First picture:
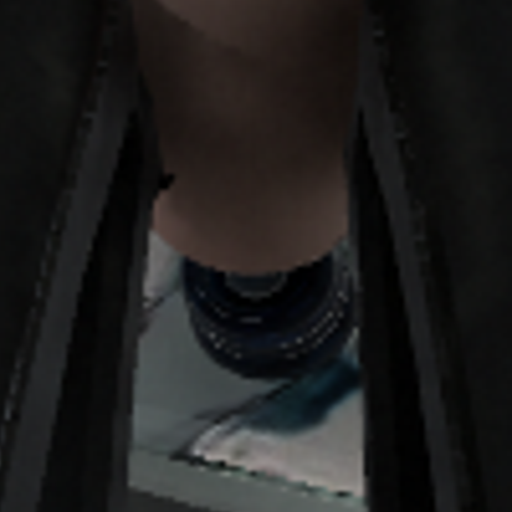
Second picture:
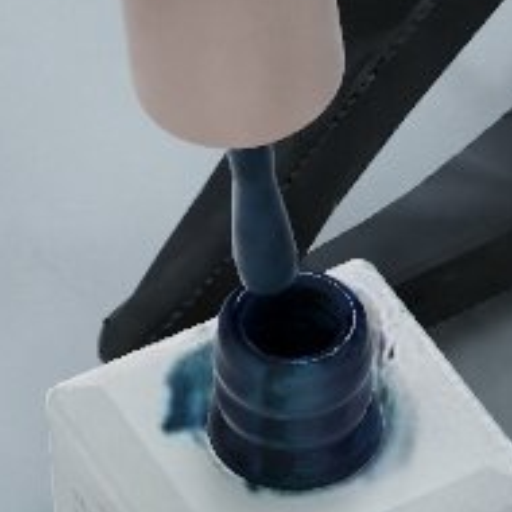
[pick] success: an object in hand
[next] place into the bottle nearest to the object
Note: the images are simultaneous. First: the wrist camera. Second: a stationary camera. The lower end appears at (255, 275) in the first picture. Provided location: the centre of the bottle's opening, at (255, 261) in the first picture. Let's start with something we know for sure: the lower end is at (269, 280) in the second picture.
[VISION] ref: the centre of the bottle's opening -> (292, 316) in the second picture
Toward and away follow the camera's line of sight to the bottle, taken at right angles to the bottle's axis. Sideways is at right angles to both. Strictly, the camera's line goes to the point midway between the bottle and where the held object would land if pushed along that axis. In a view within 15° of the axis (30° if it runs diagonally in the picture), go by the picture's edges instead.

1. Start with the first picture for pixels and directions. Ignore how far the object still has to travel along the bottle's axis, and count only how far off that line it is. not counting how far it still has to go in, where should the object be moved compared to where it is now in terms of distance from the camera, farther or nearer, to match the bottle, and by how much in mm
farther, 2.0 mm

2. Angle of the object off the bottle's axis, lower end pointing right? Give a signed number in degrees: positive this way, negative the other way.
-6

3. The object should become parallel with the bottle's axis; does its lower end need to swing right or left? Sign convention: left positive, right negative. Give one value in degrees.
-6
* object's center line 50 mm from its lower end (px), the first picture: (250, 3)
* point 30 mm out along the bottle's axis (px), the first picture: (199, 126)
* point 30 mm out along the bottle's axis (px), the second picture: (286, 35)
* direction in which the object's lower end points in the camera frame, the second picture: [0.09, 0.61, 0.79]
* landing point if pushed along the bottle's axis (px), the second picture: (270, 305)
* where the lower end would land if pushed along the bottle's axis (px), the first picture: (260, 285)

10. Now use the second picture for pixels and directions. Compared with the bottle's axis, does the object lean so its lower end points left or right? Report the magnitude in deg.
right, 4°
